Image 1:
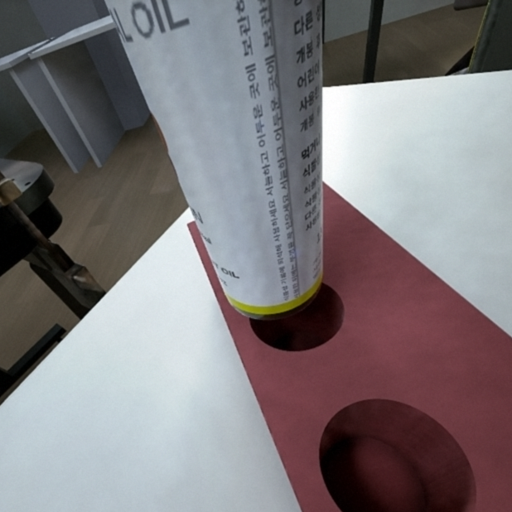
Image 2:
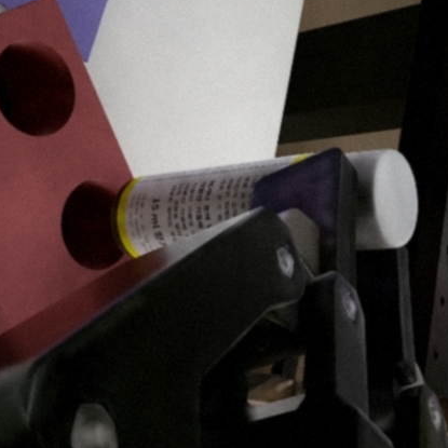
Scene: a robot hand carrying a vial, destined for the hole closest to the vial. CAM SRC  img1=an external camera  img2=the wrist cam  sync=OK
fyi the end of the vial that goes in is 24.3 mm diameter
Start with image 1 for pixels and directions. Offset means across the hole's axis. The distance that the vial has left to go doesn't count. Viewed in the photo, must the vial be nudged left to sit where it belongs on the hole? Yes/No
No

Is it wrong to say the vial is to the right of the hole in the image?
Yes

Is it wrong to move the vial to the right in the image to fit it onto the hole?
No
